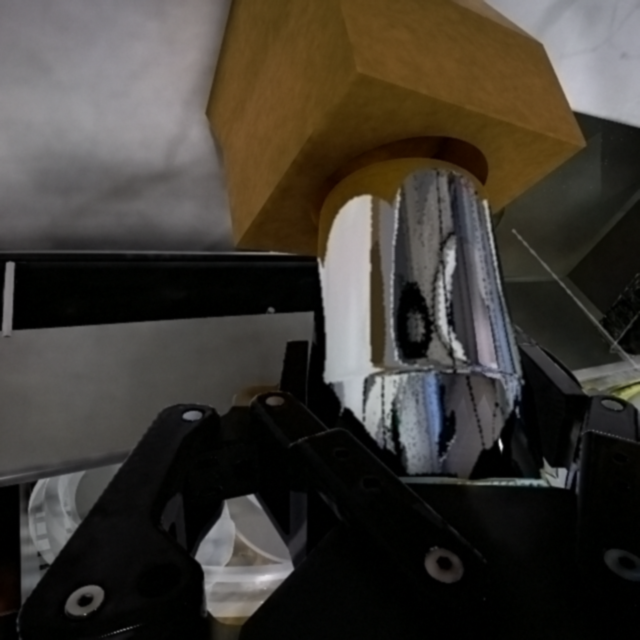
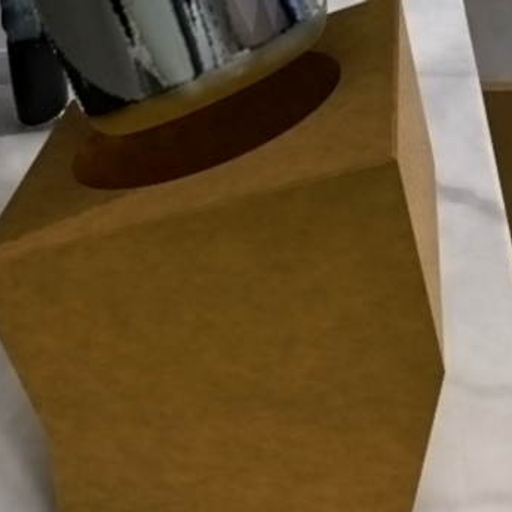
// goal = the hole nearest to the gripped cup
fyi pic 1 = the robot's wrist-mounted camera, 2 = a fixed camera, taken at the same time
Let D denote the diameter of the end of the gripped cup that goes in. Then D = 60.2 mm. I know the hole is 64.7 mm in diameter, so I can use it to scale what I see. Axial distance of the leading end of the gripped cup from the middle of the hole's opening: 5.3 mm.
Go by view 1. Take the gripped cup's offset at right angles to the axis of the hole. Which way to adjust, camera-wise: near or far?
Far.
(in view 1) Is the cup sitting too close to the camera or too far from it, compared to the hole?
Too close
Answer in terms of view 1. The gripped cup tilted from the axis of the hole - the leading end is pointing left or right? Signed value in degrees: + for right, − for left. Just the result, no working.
10
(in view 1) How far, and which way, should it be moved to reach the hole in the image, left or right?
0.7 mm left
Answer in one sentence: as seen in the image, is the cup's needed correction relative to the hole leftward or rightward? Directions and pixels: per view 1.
Its needed correction is leftward.
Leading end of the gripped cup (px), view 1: (401, 203)
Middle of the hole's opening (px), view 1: (398, 198)
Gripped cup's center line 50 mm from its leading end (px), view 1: (410, 338)
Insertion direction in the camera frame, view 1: [-0.17, -0.92, 0.35]
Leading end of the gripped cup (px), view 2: (210, 86)
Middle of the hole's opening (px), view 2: (199, 117)
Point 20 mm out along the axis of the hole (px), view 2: (172, 35)
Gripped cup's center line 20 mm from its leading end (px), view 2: (178, 2)
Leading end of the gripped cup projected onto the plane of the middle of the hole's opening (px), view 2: (216, 107)
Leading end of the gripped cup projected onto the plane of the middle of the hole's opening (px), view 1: (398, 191)
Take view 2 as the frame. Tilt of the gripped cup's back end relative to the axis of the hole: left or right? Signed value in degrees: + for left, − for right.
3
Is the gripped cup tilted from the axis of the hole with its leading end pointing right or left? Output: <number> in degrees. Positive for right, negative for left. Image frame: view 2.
3
